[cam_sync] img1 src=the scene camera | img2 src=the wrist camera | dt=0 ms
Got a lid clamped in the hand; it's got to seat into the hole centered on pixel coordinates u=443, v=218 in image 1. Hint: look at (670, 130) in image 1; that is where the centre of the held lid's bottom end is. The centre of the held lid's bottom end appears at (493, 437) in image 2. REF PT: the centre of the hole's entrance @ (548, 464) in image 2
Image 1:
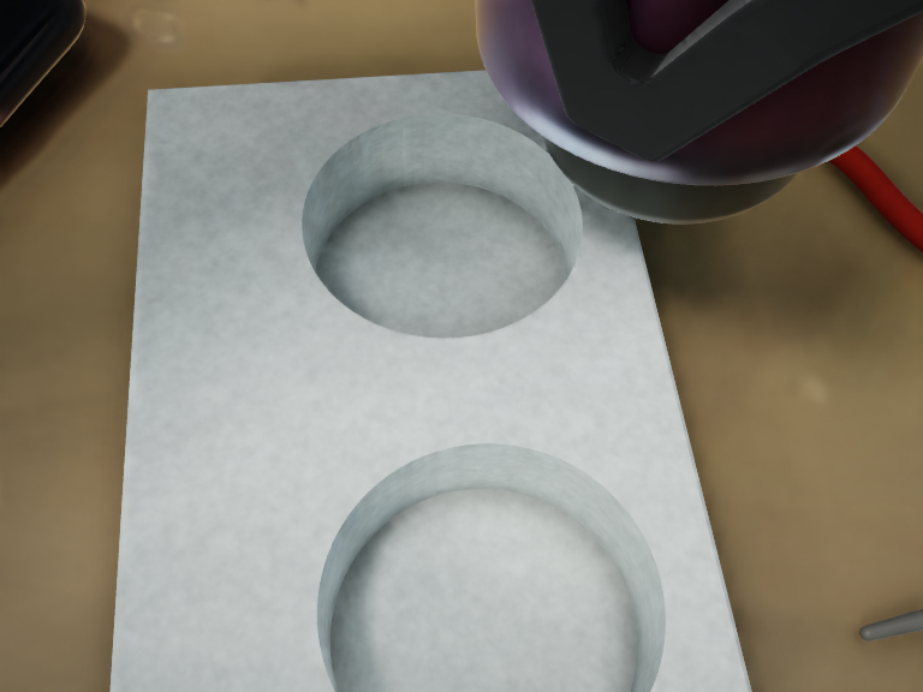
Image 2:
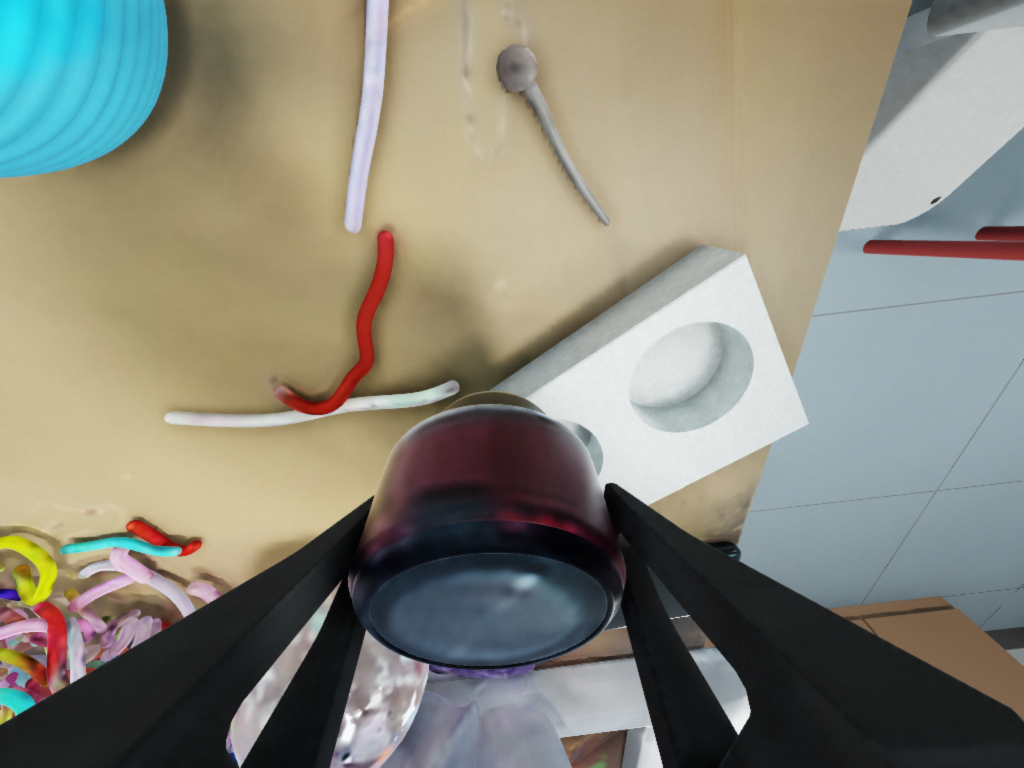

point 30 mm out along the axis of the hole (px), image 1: (446, 111)
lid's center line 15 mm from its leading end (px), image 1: (684, 67)
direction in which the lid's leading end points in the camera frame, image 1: [0.03, 0.52, 0.86]
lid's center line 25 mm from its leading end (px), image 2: (493, 487)
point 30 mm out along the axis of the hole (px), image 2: (558, 513)
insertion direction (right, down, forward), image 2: [-0.05, -0.47, 0.88]
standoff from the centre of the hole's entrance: 2.0 cm
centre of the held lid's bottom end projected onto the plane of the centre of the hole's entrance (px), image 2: (493, 410)
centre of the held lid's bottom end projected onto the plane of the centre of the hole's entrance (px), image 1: (647, 196)

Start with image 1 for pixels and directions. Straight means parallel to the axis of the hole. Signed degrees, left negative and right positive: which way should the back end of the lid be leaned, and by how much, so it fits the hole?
+4°

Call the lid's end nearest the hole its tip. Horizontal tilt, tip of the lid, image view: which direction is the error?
Right

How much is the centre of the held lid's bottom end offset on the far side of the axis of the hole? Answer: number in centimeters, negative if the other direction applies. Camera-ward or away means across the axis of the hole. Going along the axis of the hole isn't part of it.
1.4

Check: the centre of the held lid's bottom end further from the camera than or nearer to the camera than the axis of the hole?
further

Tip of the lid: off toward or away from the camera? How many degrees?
Toward, 2°

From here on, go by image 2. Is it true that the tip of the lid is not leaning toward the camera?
No
